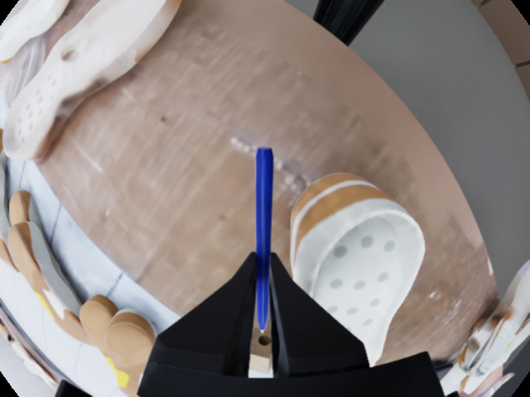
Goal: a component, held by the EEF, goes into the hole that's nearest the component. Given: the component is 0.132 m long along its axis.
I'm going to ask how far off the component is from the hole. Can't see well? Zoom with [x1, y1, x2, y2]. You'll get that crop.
[220, 280, 320, 380]
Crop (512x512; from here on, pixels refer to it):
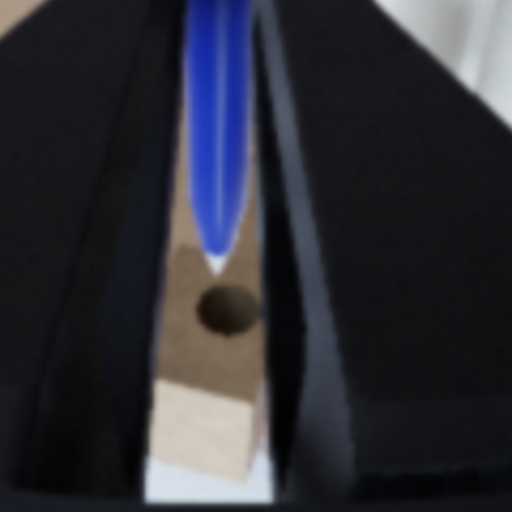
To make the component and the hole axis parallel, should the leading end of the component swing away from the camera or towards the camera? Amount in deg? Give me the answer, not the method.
1 degree away
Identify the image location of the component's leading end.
[217, 270]
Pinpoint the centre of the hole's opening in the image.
[228, 309]
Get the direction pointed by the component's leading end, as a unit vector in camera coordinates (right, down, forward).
[-0.01, 0.92, 0.39]
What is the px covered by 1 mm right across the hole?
6.4
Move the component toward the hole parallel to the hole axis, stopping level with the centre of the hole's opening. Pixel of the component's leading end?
[216, 317]
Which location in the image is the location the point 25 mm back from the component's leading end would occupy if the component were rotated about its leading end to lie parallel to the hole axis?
[219, 177]
